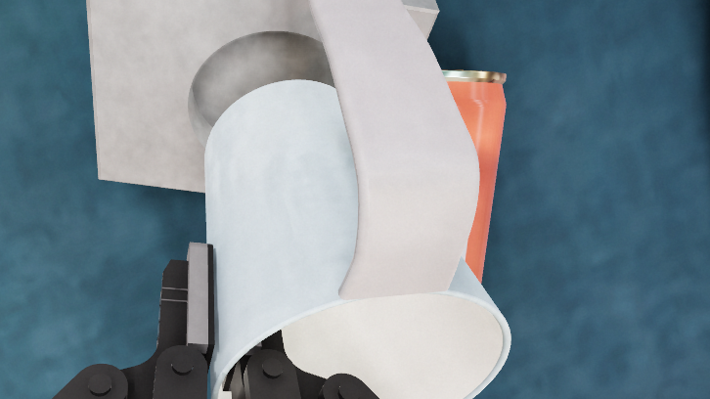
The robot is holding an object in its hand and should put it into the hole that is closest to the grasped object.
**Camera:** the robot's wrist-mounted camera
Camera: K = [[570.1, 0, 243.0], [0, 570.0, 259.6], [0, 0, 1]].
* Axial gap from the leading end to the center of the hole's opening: 11.9 mm
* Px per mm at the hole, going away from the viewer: 2.2
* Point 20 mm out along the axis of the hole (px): [273, 145]
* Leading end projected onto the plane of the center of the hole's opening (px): [284, 131]
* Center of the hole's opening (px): [273, 111]
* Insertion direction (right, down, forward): [0.03, -0.77, 0.64]
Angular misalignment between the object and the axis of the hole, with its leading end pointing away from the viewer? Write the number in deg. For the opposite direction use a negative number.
2
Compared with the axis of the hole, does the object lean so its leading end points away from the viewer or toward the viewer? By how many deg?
Away, 2°
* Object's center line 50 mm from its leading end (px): [314, 242]
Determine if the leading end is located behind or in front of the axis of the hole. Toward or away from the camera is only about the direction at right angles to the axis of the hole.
Behind
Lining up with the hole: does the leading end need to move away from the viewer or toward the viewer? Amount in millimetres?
Toward, 9.5 mm
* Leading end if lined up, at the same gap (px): [273, 131]
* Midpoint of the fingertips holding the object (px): [215, 282]
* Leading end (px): [285, 150]
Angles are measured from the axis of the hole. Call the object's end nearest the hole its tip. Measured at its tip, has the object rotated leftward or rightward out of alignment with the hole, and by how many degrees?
Leftward, 10°
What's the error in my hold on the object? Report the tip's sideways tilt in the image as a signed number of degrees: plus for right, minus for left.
-10°
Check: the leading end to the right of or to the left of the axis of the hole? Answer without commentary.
Right
